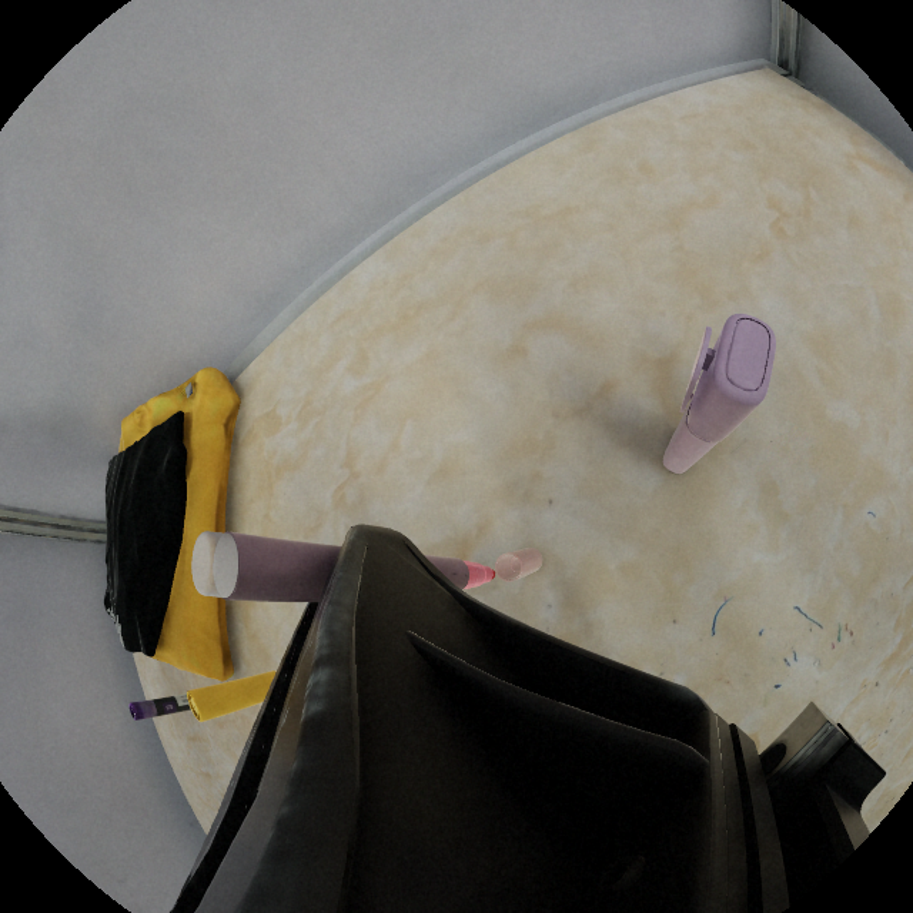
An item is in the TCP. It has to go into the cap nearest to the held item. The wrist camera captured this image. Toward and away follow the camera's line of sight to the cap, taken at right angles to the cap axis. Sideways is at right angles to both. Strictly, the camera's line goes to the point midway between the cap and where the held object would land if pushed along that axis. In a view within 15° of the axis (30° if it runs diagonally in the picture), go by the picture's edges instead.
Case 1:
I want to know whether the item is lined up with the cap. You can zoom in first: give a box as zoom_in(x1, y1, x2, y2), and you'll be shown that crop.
zoom_in(410, 480, 560, 630)
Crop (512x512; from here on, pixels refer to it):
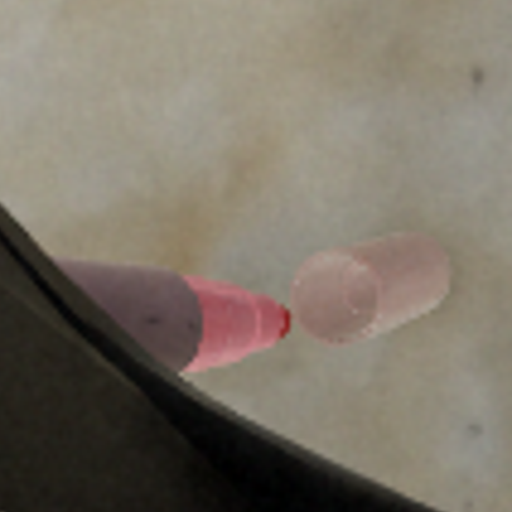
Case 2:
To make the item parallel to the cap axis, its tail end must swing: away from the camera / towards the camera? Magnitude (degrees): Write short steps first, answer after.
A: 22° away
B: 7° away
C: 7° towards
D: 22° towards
Leading end at x=283, y=321
30 mm back along its center line: x=129, y=325
If it were straight, that would be at x=174, y=357
The difference has a component of 34.9 px away from the camera
At about 10.24 px/mm, that's 34.9 / 10.24 = 3.4 mm
Its tail end leans asin(3.4 / 30) = 7° that way, so its leading end points towards the camera
=> C
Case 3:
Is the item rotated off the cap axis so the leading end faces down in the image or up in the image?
Down
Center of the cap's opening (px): x=335, y=298
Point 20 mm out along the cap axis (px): x=285, y=314
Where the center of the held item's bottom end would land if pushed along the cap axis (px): x=341, y=301
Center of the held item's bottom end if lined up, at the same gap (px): x=276, y=317
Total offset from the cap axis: 0.8 mm
